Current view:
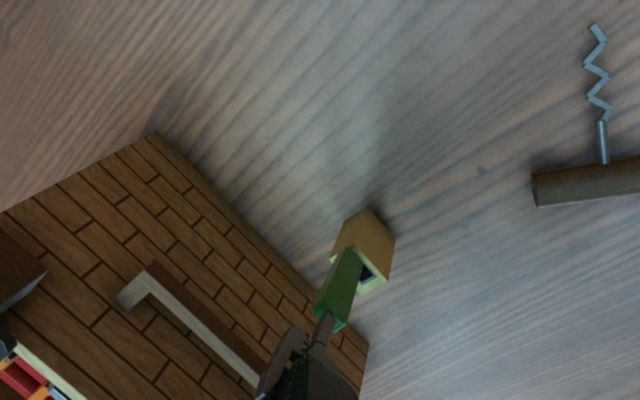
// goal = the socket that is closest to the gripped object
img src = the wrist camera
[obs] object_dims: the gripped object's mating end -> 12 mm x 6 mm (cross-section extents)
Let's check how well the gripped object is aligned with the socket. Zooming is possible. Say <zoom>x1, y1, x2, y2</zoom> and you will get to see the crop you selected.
<zoom>250, 180, 430, 360</zoom>
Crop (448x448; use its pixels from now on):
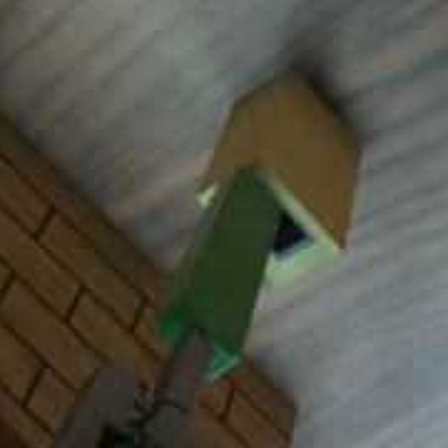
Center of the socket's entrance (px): [270, 221]
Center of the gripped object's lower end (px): [251, 192]
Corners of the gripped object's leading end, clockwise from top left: [222, 183], [245, 163], [281, 202], [257, 221]
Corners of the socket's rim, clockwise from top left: [232, 205], [263, 186], [308, 237], [277, 255]
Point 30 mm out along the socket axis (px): [241, 318]
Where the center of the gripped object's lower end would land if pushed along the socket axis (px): [256, 177]
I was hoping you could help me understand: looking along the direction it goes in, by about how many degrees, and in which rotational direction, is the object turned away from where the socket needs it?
4.7° counterclockwise
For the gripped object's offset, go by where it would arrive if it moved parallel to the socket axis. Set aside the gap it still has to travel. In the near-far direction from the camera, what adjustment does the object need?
Move it farther from the camera.
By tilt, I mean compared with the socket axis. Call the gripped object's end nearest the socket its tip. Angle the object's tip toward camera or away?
toward
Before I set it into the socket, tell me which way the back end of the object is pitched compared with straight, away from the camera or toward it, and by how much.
Toward the camera by 13.8°
